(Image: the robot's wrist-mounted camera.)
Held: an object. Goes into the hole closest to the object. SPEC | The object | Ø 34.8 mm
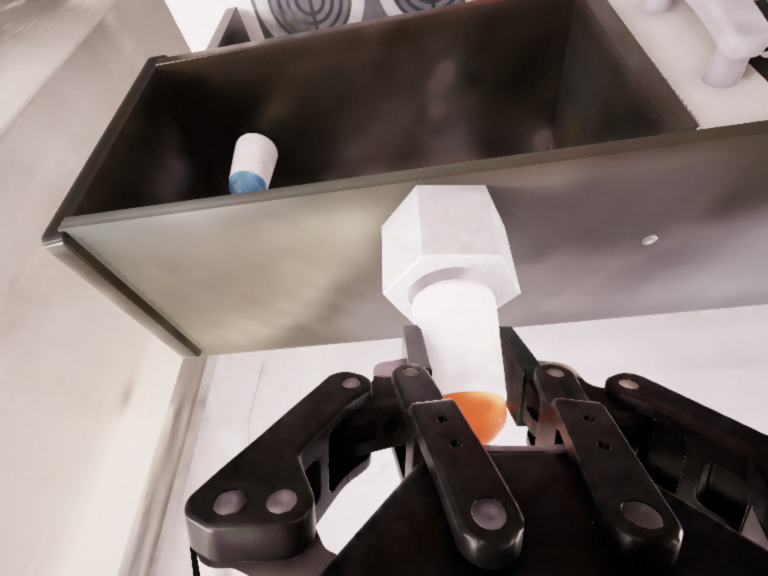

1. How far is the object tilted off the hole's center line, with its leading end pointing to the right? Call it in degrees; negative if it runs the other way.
0
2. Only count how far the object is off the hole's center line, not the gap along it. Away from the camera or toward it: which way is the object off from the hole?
toward
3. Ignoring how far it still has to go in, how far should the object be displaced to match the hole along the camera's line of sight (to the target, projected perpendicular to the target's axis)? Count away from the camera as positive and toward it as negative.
+7.0 mm
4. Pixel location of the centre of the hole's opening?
(452, 294)
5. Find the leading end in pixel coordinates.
(452, 299)
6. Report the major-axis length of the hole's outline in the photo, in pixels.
90 px
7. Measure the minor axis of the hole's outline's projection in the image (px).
49 px
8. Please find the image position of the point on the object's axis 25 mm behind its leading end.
(459, 353)
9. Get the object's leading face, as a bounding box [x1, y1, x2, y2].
[413, 276, 492, 318]
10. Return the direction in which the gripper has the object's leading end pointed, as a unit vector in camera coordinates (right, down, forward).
[-0.01, -0.83, 0.56]
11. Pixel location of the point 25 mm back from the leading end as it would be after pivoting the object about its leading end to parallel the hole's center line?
(459, 352)
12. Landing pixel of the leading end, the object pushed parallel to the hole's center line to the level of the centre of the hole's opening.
(450, 285)
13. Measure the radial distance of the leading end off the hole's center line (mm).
7.0 mm
